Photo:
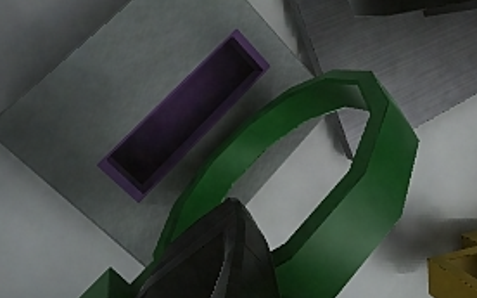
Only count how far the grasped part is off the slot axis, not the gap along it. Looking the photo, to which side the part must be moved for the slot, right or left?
Left
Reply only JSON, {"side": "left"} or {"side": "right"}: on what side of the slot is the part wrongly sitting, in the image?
{"side": "right"}
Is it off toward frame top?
No
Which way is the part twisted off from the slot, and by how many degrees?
Clockwise, 2°
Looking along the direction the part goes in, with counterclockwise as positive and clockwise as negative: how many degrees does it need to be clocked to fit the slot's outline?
2°
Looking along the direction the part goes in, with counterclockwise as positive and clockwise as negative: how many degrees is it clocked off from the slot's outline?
-2°
